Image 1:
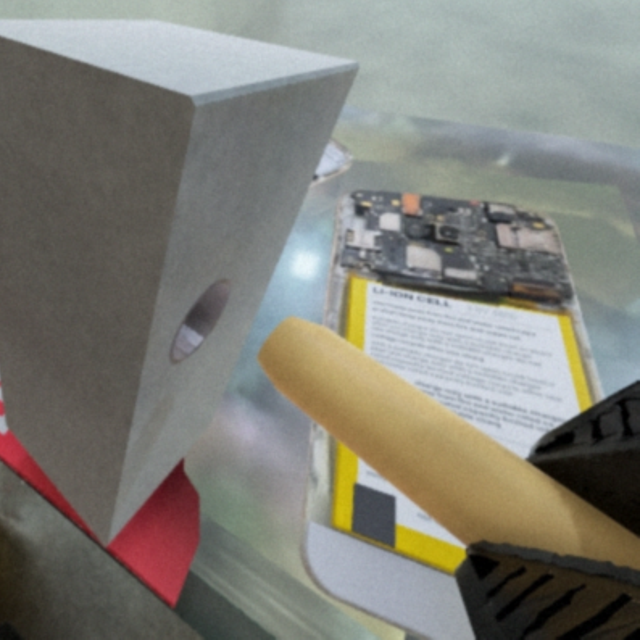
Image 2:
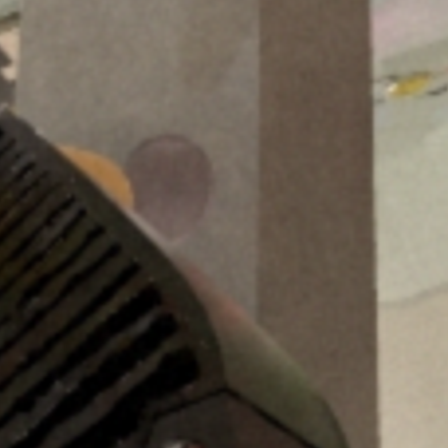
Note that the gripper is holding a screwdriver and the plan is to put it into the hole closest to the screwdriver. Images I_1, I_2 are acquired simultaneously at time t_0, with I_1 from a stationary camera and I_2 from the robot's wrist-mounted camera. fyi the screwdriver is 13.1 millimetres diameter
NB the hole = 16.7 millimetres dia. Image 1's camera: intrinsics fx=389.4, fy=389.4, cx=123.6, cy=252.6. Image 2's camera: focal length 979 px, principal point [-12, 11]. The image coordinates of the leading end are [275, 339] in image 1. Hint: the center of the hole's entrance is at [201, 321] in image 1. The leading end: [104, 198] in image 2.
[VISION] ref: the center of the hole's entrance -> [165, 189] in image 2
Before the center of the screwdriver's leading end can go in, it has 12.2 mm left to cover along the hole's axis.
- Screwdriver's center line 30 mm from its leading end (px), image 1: [478, 489]
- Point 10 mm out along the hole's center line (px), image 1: [248, 353]
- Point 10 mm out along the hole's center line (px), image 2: [132, 183]
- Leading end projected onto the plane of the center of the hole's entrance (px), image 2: [145, 205]
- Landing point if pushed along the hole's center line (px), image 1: [216, 301]

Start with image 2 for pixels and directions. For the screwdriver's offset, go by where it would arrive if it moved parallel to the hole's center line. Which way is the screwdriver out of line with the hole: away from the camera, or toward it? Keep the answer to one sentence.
It is out of line away from the camera.

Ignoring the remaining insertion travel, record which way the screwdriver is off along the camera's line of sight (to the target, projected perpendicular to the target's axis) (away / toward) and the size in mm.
Away, 3 mm

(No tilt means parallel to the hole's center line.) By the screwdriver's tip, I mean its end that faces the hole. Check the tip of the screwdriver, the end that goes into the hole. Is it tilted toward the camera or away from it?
Away from it

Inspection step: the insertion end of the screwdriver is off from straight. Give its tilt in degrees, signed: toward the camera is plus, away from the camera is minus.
-7.6°

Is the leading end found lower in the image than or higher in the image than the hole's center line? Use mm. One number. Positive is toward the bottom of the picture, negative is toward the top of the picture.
+3

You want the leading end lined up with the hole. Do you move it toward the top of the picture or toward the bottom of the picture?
Up
